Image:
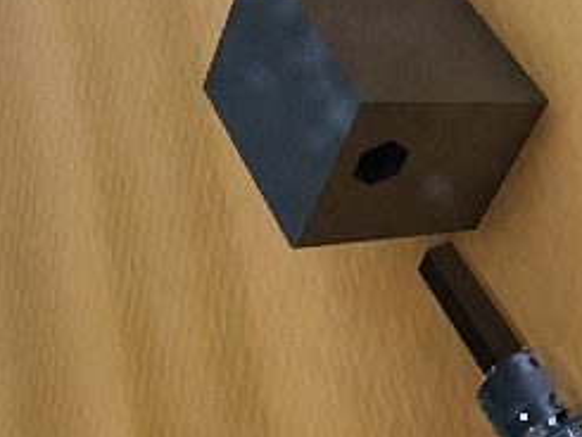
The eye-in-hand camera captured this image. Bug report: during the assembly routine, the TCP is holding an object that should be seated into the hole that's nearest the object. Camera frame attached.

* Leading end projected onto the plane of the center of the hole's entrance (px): (374, 157)
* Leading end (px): (438, 254)

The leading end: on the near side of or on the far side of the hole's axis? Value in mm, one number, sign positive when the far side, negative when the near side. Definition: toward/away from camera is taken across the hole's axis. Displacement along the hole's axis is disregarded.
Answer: -2
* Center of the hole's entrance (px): (380, 163)

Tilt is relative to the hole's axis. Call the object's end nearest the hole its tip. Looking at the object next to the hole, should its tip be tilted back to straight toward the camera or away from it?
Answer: Its tip should be tilted back toward the camera.

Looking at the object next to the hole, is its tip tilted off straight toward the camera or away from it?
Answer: Its tip is tilted off away from the camera.
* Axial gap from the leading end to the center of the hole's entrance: 20 mm
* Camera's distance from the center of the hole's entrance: 15.9 cm
